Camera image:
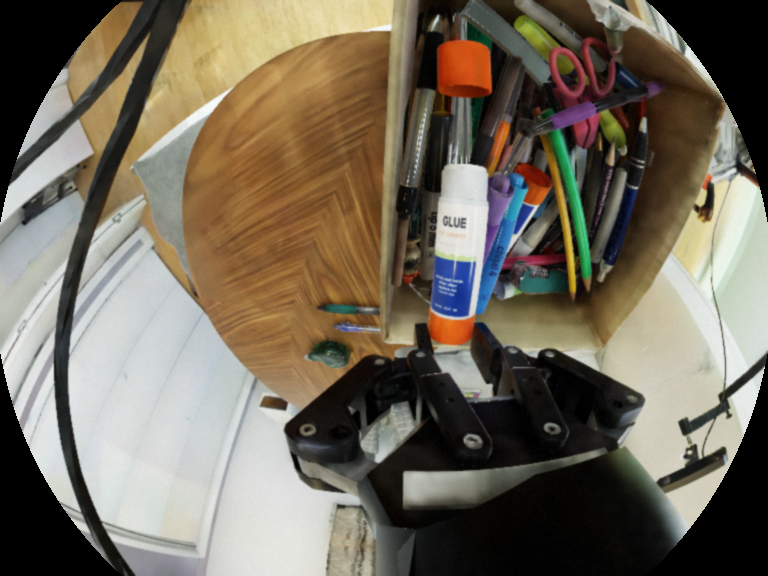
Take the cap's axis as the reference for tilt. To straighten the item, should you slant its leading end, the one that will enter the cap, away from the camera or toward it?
toward
